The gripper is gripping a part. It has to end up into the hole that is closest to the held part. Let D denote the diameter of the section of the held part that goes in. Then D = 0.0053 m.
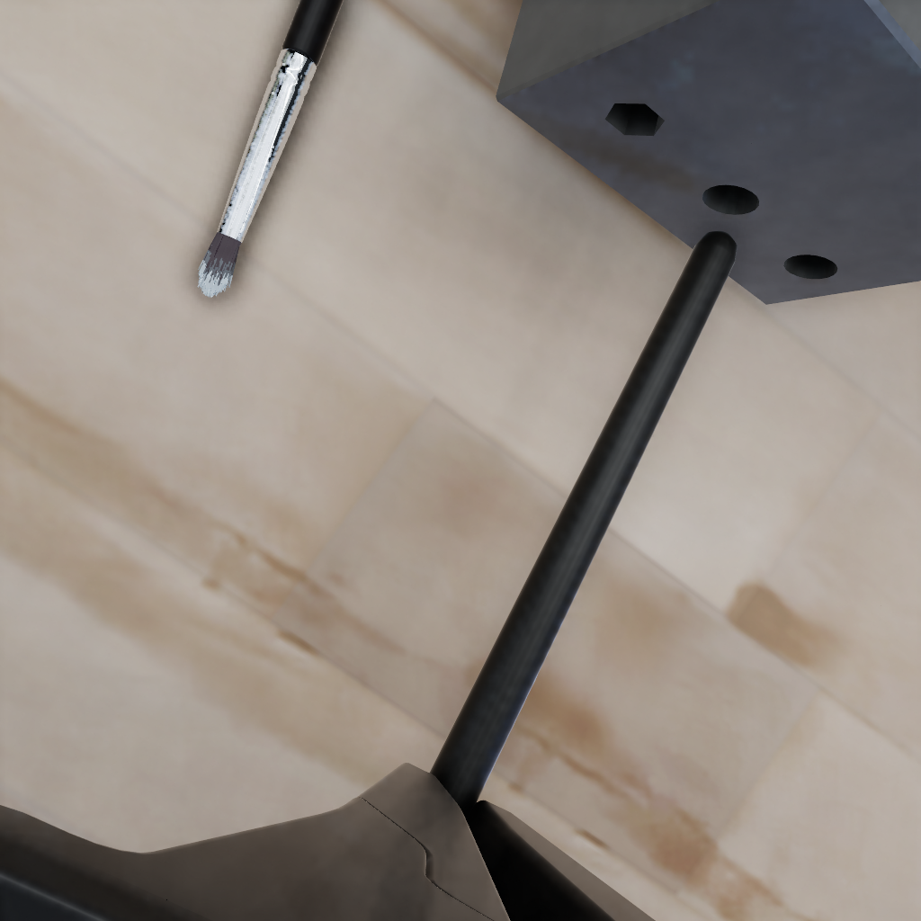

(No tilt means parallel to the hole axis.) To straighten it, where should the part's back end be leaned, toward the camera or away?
It should be leaned toward the camera.

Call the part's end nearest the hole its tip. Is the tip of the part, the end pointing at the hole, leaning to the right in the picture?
Yes

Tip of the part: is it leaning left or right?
Right.
